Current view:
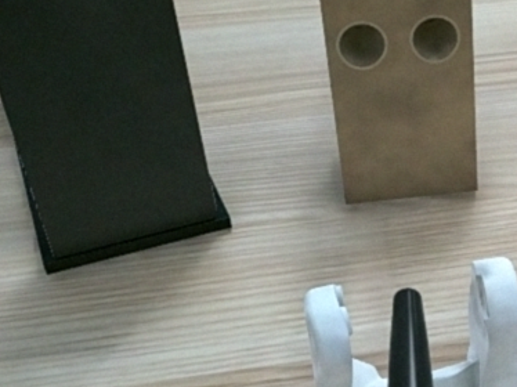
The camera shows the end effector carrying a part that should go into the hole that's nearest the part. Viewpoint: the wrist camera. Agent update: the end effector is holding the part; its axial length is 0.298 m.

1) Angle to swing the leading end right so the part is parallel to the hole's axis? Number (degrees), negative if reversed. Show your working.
Leading end at (407, 294)
20 mm back along its center line: (409, 354)
If it were straight, that would be at (415, 347)
The difference has a component of 7.0 px left
At about 4.29 px/mm, that's 7.0 / 4.29 = 1.6 mm
Its tail end leans asin(1.6 / 20) = 5° that way, so its leading end points right
Answer: -5

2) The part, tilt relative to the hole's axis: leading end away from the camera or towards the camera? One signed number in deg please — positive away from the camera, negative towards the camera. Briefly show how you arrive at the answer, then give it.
Leading end at (407, 294)
20 mm back along its center line: (409, 354)
If it were straight, that would be at (415, 347)
The difference has a component of 6.5 px away from the camera
At about 3.16 px/mm, that's 6.5 / 3.16 = 2.1 mm
Its tail end leans asin(2.1 / 20) = 6° that way, so its leading end points towards the camera
Answer: -6

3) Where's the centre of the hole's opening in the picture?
(362, 45)

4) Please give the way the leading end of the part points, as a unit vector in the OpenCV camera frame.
[-0.08, -0.72, 0.69]

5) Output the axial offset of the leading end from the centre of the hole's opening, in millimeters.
135.4 mm

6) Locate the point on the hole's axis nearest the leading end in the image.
(399, 295)

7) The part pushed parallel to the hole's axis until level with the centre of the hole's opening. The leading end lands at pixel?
(367, 45)

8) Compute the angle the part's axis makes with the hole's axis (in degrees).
8°
